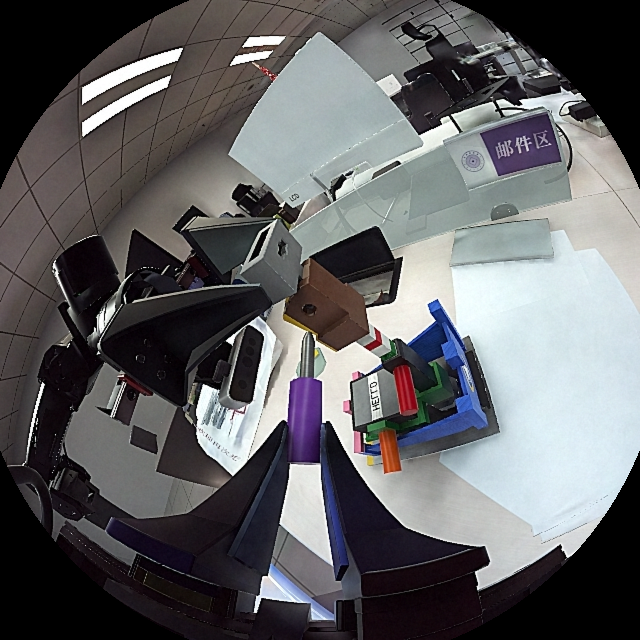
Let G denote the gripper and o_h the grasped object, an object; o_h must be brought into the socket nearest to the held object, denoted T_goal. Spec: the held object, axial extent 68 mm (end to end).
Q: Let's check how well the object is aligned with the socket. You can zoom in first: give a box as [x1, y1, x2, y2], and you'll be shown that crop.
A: [260, 290, 370, 400]
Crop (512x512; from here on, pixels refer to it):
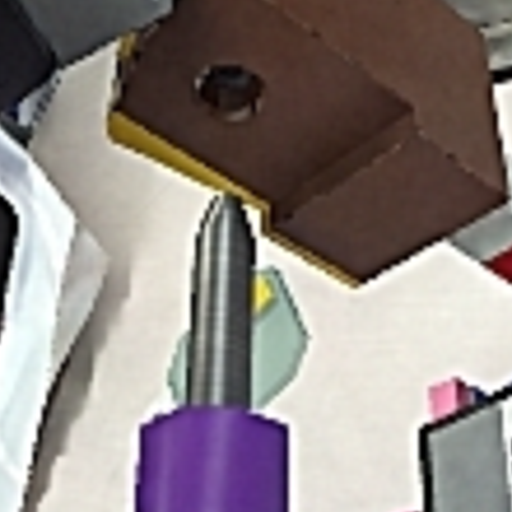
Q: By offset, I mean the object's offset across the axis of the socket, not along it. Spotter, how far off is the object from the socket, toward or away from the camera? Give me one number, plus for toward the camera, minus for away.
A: -6.7 mm
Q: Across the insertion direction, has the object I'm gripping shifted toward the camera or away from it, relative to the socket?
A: It has shifted away from the camera.
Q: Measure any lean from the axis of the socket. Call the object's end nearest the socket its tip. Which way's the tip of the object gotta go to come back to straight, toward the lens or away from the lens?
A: Away
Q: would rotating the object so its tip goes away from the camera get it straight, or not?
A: yes
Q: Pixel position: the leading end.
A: (227, 199)
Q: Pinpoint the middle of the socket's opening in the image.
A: (228, 92)
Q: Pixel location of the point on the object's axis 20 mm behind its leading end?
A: (220, 350)
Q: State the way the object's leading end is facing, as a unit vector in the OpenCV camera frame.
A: [0.01, -0.78, 0.63]
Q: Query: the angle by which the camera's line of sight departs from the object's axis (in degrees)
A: 54
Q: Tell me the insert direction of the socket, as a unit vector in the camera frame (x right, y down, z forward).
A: [0.01, -0.74, 0.67]
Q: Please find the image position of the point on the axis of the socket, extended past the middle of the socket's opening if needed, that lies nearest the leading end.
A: (225, 161)
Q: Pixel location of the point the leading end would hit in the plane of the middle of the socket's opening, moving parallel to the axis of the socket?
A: (230, 130)
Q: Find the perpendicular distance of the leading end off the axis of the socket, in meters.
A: 0.0067
